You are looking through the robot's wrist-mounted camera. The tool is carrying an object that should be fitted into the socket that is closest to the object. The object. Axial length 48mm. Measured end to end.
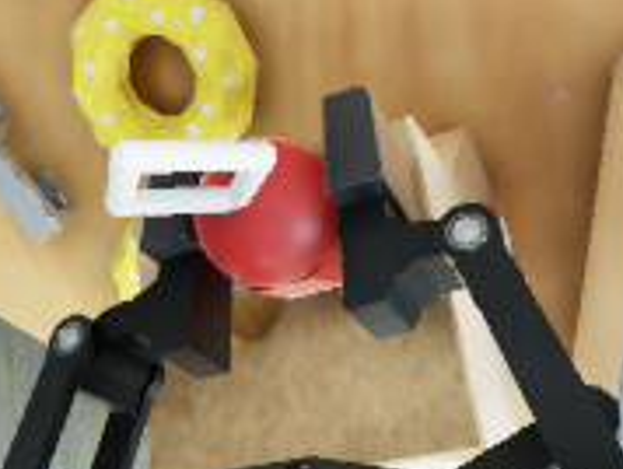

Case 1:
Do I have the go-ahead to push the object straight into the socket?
No. Tilt the object's tail end 4° toward the top of the picture, pivoting on its leading end. Move the object 13.2 mm toward the bottom of the picture and 11.9 mm away from the viewer. Then guide it straight in.
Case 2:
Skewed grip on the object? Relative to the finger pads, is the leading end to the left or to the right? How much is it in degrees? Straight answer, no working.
0°
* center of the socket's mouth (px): (233, 279)
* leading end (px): (305, 224)
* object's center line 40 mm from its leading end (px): (164, 171)
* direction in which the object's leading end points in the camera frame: [0.38, 0.23, 0.89]
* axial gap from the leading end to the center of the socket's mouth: 7.5 mm
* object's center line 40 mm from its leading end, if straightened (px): (174, 146)
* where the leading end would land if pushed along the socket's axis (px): (321, 234)
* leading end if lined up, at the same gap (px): (213, 272)
